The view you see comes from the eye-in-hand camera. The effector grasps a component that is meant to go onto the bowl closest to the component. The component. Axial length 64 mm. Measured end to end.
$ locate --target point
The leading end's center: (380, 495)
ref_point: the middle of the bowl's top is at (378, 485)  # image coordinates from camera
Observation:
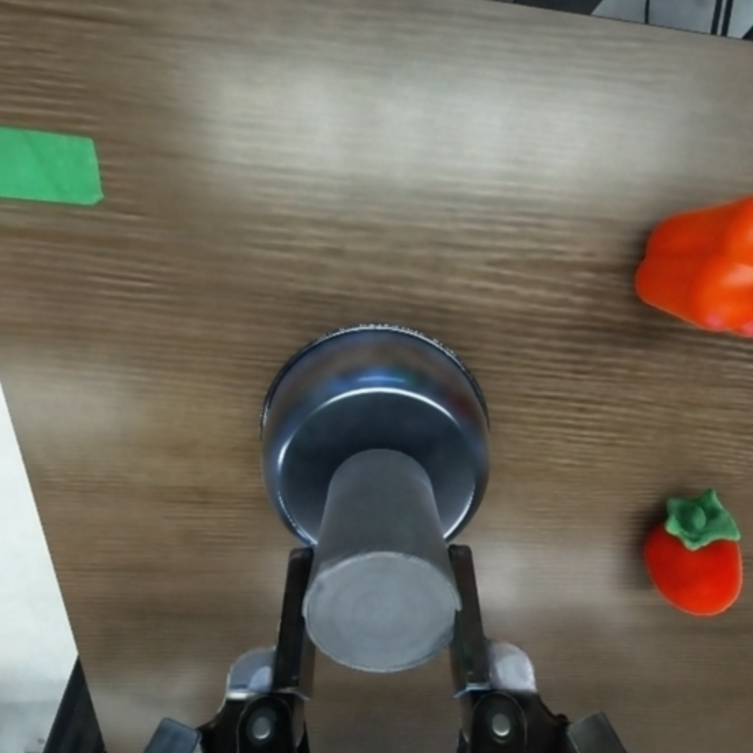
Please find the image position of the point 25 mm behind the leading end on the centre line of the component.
(381, 531)
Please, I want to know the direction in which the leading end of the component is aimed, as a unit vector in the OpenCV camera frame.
[-0.03, -0.39, 0.92]
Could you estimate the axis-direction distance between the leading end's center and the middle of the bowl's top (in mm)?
2.3
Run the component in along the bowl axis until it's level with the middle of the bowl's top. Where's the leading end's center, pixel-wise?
(380, 493)
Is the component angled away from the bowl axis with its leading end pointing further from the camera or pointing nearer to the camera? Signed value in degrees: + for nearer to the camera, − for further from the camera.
0
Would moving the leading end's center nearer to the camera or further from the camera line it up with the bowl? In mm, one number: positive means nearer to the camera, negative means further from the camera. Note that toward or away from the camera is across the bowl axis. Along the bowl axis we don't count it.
3.5
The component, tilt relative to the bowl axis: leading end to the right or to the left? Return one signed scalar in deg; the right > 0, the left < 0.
1
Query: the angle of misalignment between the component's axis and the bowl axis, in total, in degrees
1
